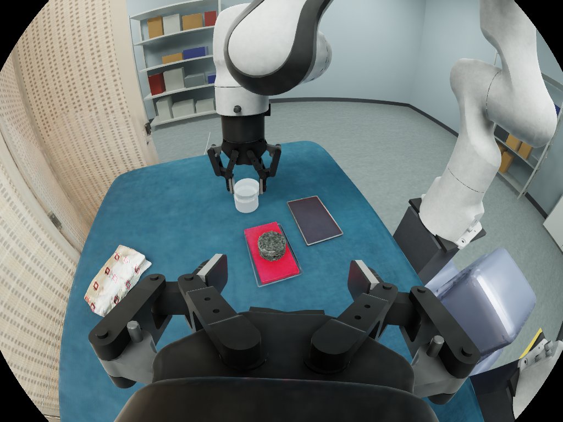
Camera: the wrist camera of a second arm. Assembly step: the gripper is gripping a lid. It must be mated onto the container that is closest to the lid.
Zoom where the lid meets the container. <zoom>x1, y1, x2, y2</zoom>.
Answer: <zoom>190, 150, 290, 250</zoom>
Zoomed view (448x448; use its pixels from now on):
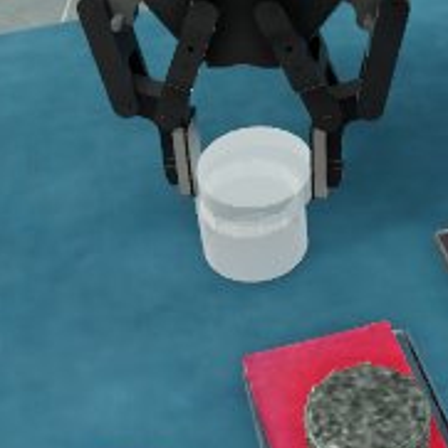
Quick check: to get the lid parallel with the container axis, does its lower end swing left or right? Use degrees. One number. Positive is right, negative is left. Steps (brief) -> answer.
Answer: Lower end at (257, 183)
10 mm back along its center line: (255, 168)
If it were straight, that would be at (255, 167)
The difference has a component of 0.0 px left
At about 2.18 px/mm, that's 0.0 / 2.18 = 0.0 mm
Its back end leans asin(0.0 / 10) = 0° that way
Final answer: 0
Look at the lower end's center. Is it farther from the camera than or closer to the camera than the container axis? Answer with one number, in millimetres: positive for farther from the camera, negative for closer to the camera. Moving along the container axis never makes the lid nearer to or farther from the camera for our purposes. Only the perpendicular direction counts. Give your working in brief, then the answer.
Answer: Lower end at (257, 183), container at (249, 191)
Gap along the axis ≈ 4.8 mm
Pushed straight on, it lands at (258, 191)
Its miss has a component of 1.4 px closer to the camera
Scale that way ≈ 1.34 px/mm
Offset = 1.4 / 1.34 = 1.0 mm
Final answer: -1.0
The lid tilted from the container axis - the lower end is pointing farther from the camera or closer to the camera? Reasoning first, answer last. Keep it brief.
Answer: Lower end at (257, 183)
10 mm back along its center line: (255, 168)
If it were straight, that would be at (255, 167)
The difference has a component of 1.4 px closer to the camera
At about 1.33 px/mm, that's 1.4 / 1.33 = 1.1 mm
Its back end leans asin(1.1 / 10) = 6° that way, so its lower end points farther from the camera
Final answer: Farther
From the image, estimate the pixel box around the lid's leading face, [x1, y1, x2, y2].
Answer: [199, 144, 314, 226]
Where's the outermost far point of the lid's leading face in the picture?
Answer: (252, 145)
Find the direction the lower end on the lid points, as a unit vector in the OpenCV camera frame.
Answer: [-0.03, 0.64, 0.77]
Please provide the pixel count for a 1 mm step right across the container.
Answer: 2.1
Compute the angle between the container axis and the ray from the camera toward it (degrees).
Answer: 51
